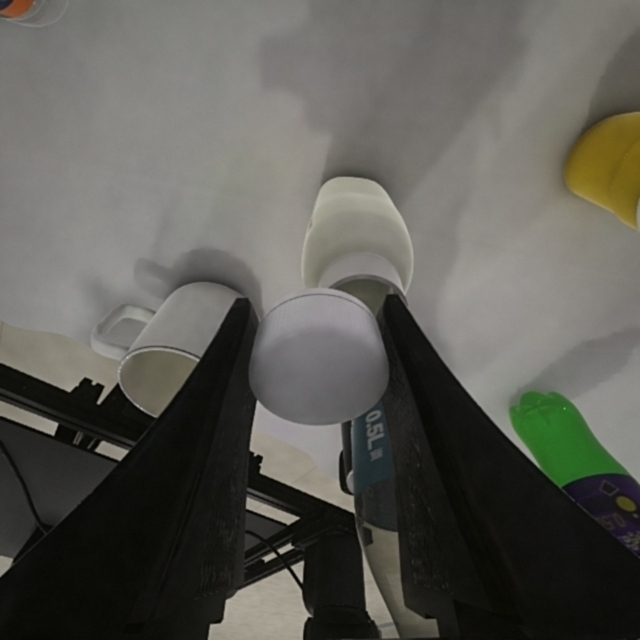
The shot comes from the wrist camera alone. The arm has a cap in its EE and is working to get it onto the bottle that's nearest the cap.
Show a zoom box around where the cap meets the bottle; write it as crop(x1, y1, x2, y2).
crop(200, 130, 490, 420)
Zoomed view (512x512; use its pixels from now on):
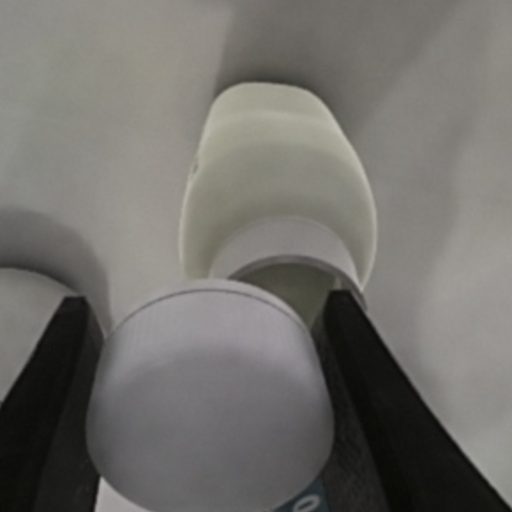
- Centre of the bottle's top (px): [285, 328]
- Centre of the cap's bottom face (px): [208, 375]
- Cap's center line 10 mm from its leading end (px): [209, 412]
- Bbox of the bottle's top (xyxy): [204, 254, 368, 391]
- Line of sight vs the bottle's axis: 33°
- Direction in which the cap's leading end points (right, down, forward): [-0.02, -0.54, 0.84]
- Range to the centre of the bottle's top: 10.9 cm
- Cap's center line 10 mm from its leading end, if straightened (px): [205, 413]
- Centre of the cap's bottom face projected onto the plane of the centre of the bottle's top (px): [213, 325]
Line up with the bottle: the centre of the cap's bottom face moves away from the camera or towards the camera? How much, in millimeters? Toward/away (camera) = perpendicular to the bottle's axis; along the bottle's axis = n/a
0.9 mm away
